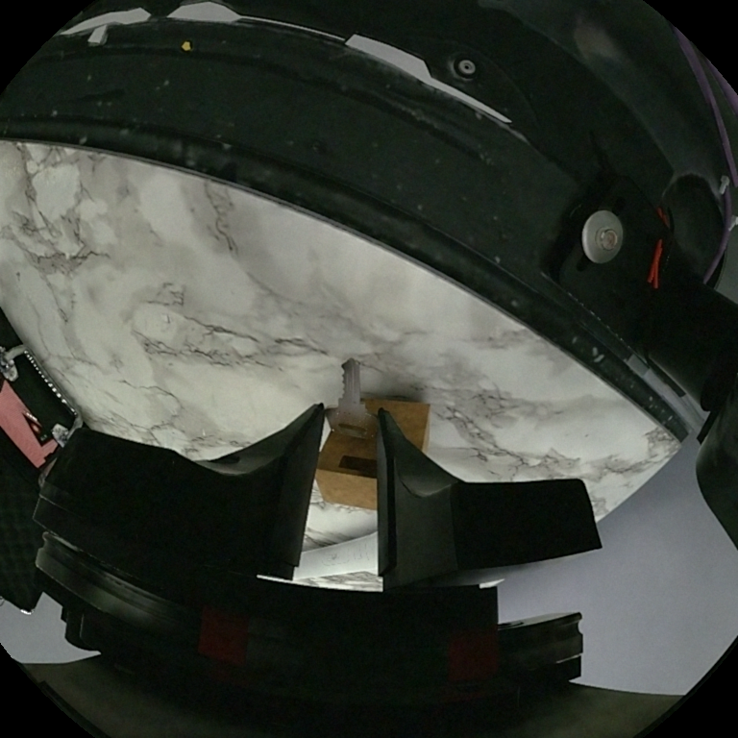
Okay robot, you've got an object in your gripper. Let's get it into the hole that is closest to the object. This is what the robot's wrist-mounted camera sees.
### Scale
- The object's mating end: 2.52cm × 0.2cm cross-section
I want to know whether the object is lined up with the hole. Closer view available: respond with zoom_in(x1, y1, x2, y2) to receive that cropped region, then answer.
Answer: zoom_in(240, 340, 450, 550)
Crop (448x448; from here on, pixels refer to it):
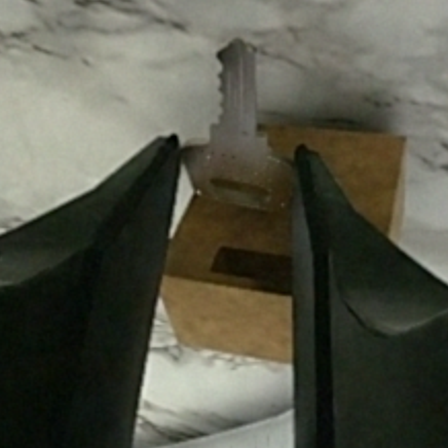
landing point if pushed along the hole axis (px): (243, 222)
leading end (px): (239, 201)
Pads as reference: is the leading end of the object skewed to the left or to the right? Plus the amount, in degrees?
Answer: right, 1 degree
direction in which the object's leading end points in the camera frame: [-0.03, 0.71, 0.70]
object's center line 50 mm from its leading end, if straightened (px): (205, 16)
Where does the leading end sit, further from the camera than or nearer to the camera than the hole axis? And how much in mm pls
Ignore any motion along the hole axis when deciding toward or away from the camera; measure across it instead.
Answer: further, 16.1 mm
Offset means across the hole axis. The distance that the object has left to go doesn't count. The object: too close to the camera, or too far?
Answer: Too far
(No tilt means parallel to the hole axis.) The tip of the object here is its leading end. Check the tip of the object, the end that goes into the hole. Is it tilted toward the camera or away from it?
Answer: Away from it
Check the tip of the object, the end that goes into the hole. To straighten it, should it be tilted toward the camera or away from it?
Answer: Toward the camera
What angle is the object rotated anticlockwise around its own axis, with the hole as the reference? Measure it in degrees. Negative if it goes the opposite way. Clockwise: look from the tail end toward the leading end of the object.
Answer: 2
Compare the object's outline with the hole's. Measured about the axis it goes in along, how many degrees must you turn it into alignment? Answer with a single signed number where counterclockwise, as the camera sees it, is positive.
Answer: -2 degrees
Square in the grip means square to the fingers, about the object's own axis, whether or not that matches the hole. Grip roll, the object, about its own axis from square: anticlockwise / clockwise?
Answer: clockwise
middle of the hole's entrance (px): (279, 268)
